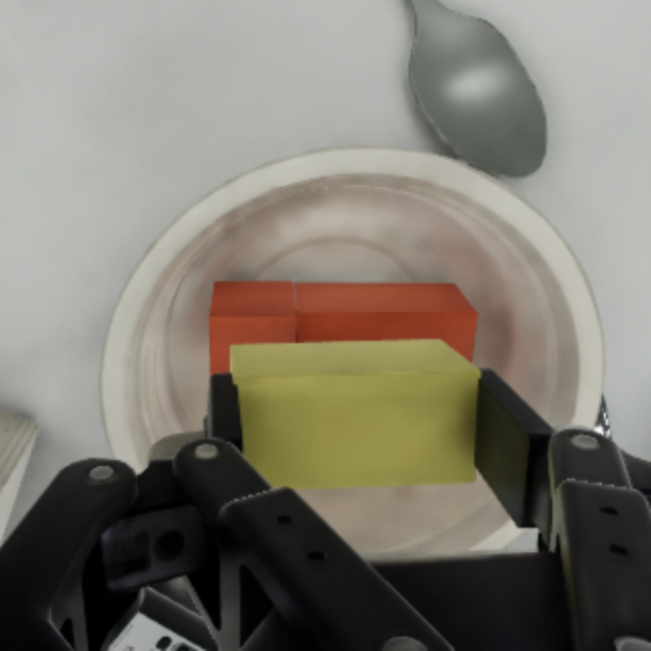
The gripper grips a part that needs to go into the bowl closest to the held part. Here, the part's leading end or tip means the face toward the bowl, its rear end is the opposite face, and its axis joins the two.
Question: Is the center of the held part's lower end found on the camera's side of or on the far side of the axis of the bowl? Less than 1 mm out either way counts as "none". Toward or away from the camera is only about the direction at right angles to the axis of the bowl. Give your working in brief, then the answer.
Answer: Leading end at x=335, y=390, bowl at x=351, y=400
Gap along the axis ≈ 14.3 mm
Pushed straight in, it lands at x=329, y=369
Its miss has a component of 35.7 px towards the camera
Scale that way ≈ 2.95 px/mm
Offset = 35.7 / 2.95 = 12.1 mm
Answer: Camera's side

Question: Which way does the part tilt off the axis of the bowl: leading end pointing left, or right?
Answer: Left

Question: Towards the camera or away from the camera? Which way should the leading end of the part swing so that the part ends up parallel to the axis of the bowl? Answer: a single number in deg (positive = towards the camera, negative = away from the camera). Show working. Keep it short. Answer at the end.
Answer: If it were straight, the part would be seen about 28° from end-on
It's seen about 22° from end-on
Its rear end leans 28 - 22 = 6° towards the camera, so its leading end points away from the camera
Answer: 6

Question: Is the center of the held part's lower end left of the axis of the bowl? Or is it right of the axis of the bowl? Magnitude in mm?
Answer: 3.8 mm left

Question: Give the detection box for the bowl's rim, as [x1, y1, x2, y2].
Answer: [126, 175, 579, 581]

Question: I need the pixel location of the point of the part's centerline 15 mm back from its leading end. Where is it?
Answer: x=345, y=410

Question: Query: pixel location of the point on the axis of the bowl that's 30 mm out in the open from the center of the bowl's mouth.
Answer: x=369, y=453

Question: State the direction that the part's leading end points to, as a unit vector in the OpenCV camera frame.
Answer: [-0.05, -0.18, 0.98]

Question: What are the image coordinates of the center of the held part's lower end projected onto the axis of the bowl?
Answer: x=359, y=423

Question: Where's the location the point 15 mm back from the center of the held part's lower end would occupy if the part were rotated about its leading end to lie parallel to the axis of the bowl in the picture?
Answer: x=342, y=417

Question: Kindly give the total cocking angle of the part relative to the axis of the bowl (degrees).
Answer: 8
